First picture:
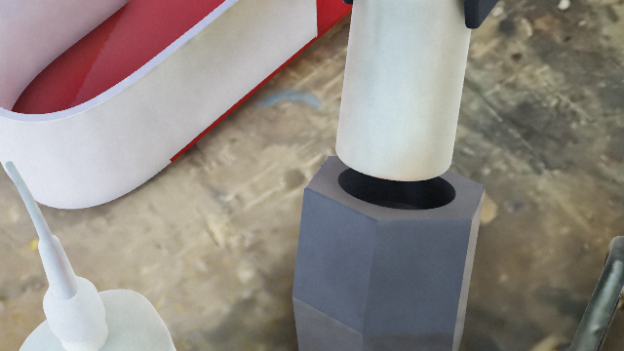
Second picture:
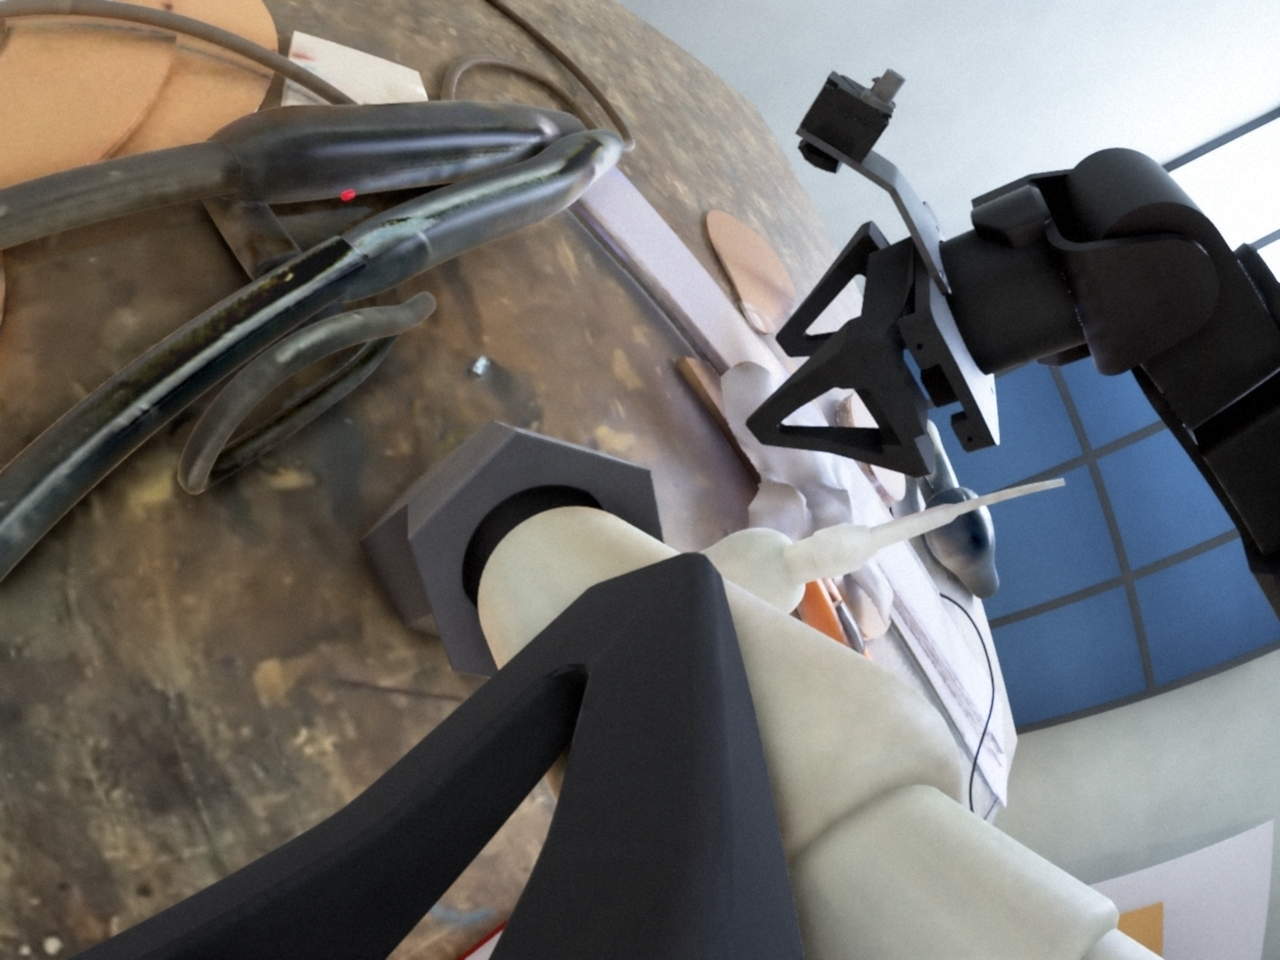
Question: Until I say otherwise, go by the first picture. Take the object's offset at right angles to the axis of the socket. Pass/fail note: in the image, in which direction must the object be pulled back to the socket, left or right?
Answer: Right

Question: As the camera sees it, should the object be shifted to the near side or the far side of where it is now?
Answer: the near side
